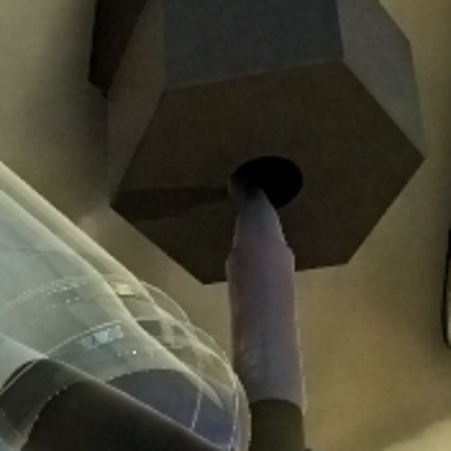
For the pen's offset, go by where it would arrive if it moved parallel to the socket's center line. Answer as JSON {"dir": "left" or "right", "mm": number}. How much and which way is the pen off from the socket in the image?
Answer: {"dir": "left", "mm": 2}
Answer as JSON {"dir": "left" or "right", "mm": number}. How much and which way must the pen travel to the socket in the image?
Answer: {"dir": "right", "mm": 2}
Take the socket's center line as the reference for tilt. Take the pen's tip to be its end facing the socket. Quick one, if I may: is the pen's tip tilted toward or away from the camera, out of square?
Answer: Away
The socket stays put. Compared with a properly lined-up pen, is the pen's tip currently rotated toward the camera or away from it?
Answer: The tip is rotated 3.1° away from the camera.
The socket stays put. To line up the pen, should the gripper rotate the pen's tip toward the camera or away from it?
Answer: Rotate the tip 3.1° toward the camera.
